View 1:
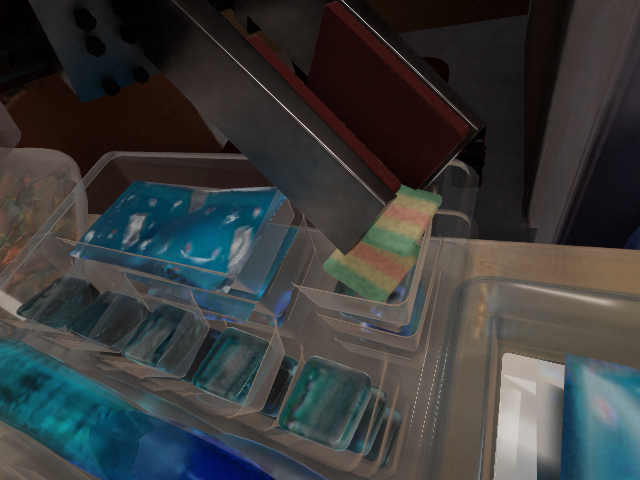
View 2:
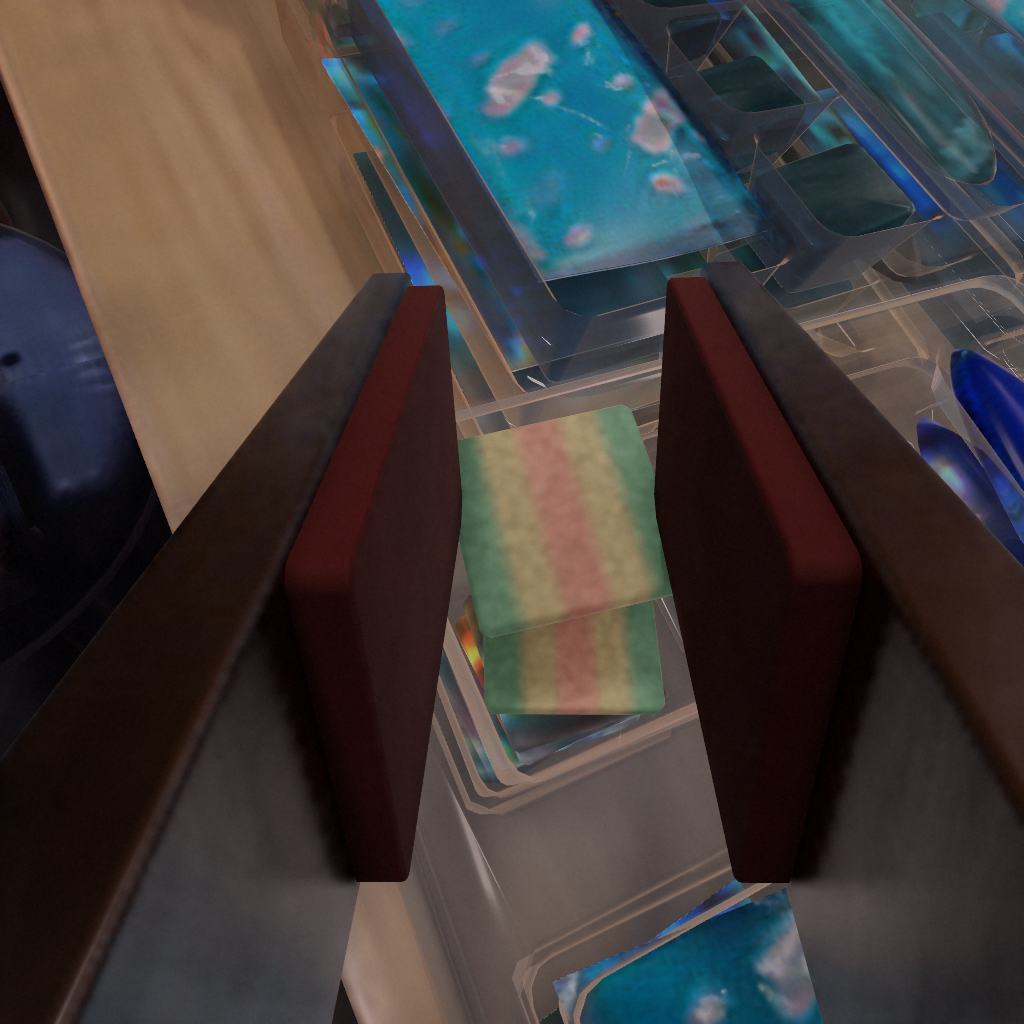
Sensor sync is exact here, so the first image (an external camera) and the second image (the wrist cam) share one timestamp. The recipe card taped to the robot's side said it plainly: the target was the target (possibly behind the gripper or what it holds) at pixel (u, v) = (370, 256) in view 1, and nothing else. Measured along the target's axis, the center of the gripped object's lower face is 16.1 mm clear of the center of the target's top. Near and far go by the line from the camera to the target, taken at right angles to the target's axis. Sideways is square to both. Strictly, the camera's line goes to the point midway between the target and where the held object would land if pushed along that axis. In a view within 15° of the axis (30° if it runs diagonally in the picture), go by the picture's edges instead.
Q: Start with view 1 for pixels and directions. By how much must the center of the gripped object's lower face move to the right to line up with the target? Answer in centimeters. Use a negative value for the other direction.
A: -0.65

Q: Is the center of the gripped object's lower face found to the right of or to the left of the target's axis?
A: right

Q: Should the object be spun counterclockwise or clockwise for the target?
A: Clockwise

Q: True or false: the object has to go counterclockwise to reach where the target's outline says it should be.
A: False.

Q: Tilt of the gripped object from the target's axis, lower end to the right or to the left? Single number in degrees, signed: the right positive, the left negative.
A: -10

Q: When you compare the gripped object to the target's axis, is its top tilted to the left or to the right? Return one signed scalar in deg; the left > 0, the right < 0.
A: -10

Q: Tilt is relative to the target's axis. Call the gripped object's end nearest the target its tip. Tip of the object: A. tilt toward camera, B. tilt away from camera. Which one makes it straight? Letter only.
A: B

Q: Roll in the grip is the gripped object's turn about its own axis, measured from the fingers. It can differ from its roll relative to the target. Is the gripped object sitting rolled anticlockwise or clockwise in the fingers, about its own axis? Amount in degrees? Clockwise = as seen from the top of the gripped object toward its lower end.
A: anticlockwise, 13°
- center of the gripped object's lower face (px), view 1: (384, 216)
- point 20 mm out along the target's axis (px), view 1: (355, 213)
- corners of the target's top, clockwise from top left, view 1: (363, 216), (424, 246), (378, 304), (319, 265)
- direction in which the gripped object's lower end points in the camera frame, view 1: [0.13, 0.68, 0.72]
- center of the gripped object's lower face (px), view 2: (560, 521)
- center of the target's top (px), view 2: (572, 618)
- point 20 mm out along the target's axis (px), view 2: (619, 547)
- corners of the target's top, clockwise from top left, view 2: (482, 531), (648, 538), (669, 711), (486, 710)
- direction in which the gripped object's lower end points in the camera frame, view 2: [0.04, 0.48, 0.88]
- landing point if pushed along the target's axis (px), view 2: (531, 581)
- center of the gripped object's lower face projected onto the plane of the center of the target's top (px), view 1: (393, 251)
